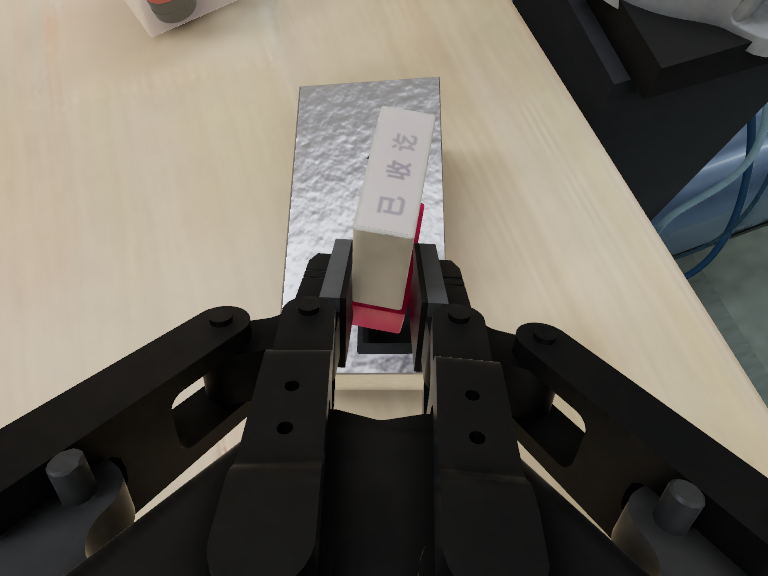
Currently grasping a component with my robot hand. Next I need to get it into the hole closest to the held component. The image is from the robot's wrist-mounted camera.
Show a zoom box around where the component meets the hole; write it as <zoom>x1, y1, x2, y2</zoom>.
<zoom>200, 90, 510, 400</zoom>
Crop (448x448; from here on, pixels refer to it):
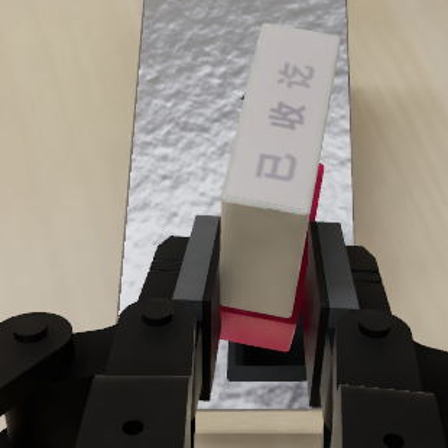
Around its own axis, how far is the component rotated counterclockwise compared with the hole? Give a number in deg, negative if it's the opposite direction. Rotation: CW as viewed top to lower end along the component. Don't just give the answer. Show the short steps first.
Across its lower end, its midline runs from x=231, y=264 to x=302, y=277
Matched to the hole, that would run from x=230, y=270 to x=302, y=272
So it's rolled about 10° clockwise
So: -10
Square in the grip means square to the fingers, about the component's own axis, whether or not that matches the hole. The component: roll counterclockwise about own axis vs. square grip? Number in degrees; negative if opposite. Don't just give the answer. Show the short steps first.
Across its lower end, its midline runs from x=231, y=264 to x=302, y=277
Square in the fingers, that would run from x=230, y=269 to x=302, y=273
So it's rolled about 8° clockwise
So: -8
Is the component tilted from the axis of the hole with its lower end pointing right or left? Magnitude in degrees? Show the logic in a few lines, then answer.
Lower end at x=266, y=271
50 mm back along its center line: x=278, y=164
If it were straight, that would be at x=236, y=174
The difference has a component of 43.7 px right
At about 5.77 px/mm, that's 43.7 / 5.77 = 7.6 mm
Its top leans asin(7.6 / 50) = 9° that way, so its lower end points left
So: 9° left
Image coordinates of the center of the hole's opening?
x=272, y=292
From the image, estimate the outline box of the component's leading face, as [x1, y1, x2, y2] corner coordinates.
[214, 196, 314, 353]
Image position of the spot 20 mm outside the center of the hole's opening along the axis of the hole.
x=263, y=266
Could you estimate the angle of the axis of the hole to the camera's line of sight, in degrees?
19
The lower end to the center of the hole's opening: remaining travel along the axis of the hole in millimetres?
16.7 mm
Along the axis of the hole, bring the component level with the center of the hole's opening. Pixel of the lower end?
x=273, y=291
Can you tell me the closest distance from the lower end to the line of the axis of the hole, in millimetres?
0.3
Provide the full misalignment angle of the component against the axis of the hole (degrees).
9
